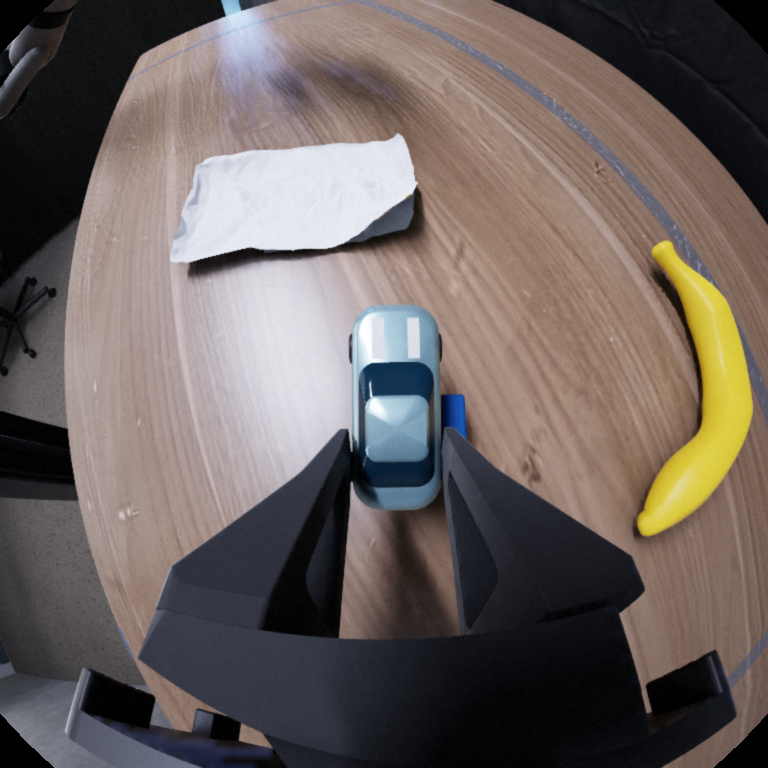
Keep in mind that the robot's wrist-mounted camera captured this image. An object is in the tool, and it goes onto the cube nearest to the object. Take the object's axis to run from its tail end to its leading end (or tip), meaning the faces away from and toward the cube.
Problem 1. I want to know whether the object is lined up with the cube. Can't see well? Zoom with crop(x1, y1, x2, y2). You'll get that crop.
crop(240, 290, 480, 530)
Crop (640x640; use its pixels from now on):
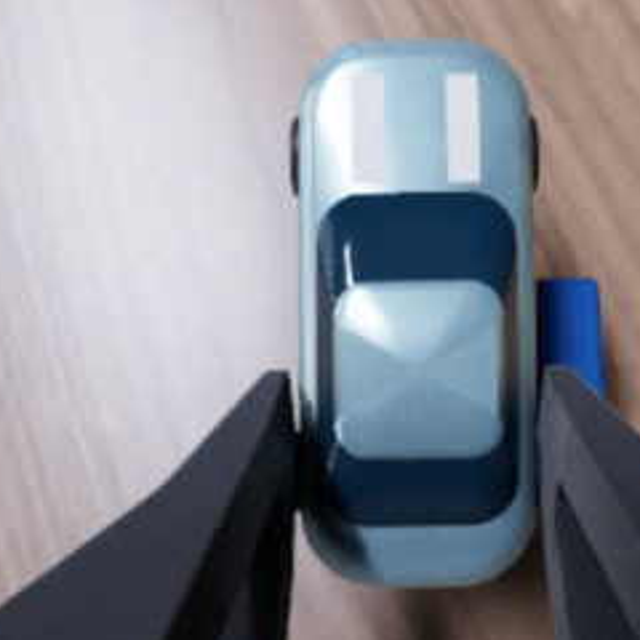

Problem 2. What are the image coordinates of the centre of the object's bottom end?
(415, 313)

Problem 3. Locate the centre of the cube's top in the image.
(520, 361)

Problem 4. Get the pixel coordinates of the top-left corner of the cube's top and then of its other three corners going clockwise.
(430, 278), (600, 273), (610, 445), (435, 452)

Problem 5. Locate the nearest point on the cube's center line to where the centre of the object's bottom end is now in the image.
(528, 351)

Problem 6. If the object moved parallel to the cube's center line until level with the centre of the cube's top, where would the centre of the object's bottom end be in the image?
(414, 326)

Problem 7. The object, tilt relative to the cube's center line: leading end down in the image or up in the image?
Up

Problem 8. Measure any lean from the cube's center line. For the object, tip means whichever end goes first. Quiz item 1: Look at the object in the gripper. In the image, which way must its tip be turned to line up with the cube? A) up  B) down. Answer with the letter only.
B

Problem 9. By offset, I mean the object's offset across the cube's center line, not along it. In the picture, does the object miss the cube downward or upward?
It misses upward in the picture.

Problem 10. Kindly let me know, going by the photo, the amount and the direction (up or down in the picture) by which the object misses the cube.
Up, 5.4 mm

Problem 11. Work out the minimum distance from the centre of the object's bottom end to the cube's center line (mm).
16.4 mm
